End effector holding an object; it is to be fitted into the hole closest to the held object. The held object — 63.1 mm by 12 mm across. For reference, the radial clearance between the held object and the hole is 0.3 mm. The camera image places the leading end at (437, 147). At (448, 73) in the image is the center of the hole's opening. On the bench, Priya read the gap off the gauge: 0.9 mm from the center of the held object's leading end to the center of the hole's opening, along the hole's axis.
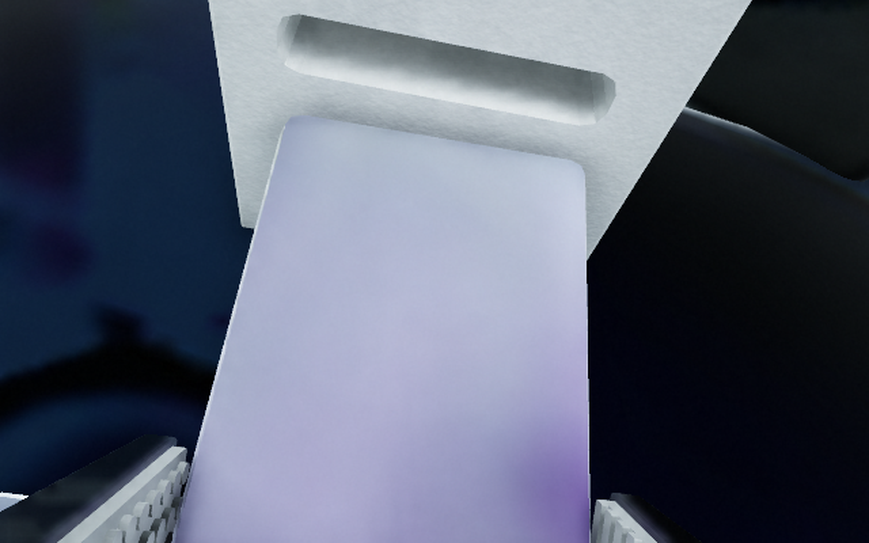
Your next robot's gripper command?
Swing the object's tail end 8 deg to the near side, pivoting on its leading end. Shift the object 1 mm right and 18 mm to the near side. Then guide it straight in.
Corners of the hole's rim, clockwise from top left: (275, 9), (625, 77), (599, 129), (278, 69)
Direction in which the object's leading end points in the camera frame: [0.10, -0.89, 0.45]
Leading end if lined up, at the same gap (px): (447, 76)
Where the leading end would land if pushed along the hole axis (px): (437, 144)
